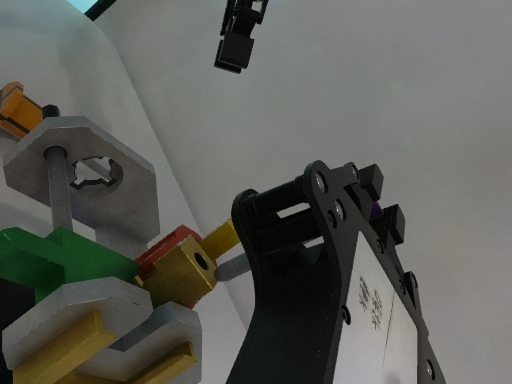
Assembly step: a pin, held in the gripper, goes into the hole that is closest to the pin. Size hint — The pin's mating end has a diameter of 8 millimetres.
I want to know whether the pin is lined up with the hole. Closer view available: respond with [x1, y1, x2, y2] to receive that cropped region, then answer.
[180, 230, 280, 330]
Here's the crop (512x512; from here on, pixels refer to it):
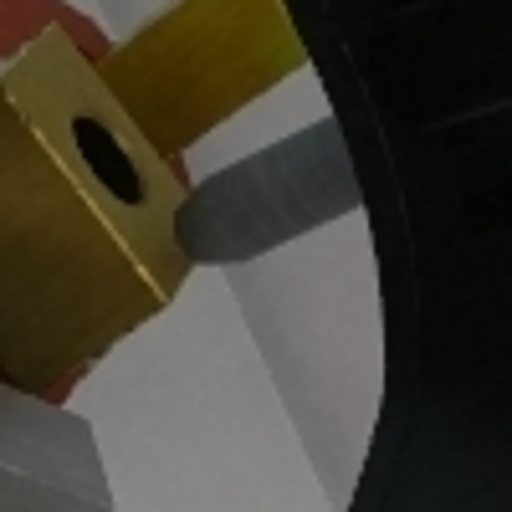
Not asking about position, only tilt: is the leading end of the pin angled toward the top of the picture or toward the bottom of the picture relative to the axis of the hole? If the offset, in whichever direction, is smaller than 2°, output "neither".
up
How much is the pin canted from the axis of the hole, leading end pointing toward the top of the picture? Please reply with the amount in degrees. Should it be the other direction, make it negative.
8.7
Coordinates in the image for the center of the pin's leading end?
[186, 238]
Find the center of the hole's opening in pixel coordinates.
[110, 158]
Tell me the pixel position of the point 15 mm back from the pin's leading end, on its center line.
[337, 165]
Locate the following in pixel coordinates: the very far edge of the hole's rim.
[126, 148]
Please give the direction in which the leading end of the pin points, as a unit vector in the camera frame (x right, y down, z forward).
[-0.86, 0.45, 0.23]
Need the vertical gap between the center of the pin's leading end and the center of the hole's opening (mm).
1.9 mm
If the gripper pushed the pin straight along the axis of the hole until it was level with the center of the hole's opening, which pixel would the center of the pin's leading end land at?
[169, 250]
